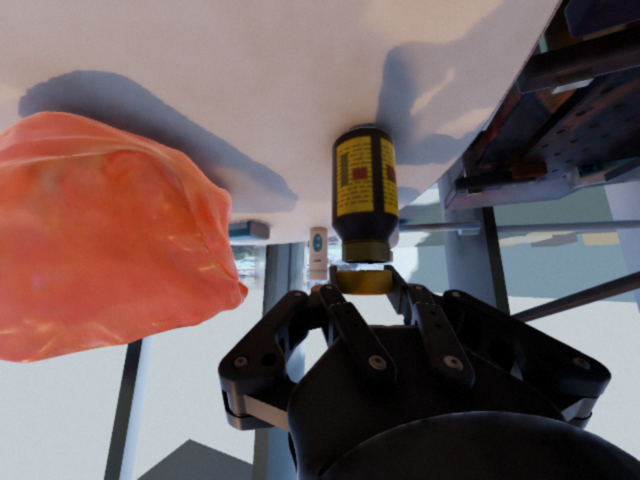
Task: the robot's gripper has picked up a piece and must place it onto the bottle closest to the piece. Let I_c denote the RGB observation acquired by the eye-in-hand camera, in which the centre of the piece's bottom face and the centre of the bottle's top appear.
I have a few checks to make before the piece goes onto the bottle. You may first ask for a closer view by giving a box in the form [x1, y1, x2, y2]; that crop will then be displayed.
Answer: [320, 230, 430, 340]
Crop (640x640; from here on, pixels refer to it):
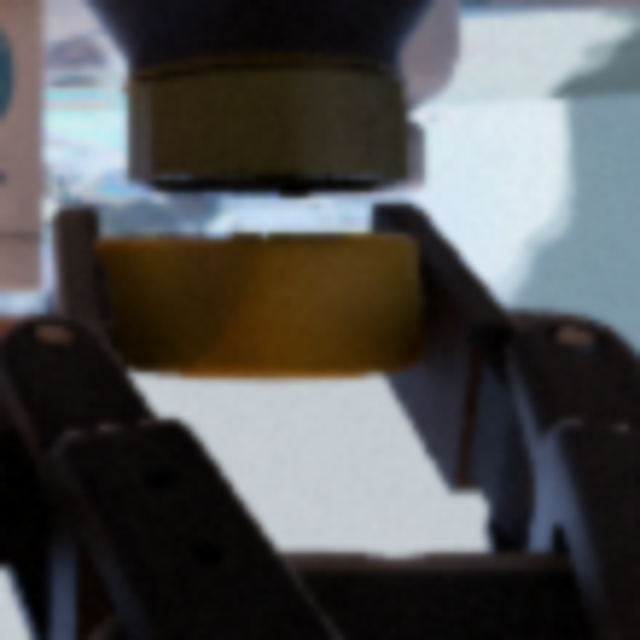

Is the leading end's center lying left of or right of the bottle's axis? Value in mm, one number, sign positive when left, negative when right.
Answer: 2.4

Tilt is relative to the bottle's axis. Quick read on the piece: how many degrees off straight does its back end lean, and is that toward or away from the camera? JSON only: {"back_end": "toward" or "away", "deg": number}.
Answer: {"back_end": "away", "deg": 3}

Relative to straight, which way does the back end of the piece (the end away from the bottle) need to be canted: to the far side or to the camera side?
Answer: Camera side

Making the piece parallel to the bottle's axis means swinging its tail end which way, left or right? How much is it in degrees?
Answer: 0 degrees

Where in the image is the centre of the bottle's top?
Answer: (265, 187)

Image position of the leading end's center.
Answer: (248, 233)

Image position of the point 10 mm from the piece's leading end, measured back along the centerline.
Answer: (250, 311)

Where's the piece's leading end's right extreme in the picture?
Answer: (415, 233)

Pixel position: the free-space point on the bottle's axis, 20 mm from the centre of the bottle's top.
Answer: (270, 343)

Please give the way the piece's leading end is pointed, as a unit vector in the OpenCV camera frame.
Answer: [0.00, -0.99, 0.14]

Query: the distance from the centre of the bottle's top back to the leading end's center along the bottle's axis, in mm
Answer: 6.0

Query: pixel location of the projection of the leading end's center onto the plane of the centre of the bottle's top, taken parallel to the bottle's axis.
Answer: (246, 187)

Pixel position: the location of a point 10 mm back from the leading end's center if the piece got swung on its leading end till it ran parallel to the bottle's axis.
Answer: (250, 311)

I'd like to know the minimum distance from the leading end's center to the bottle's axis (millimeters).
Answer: 2.4
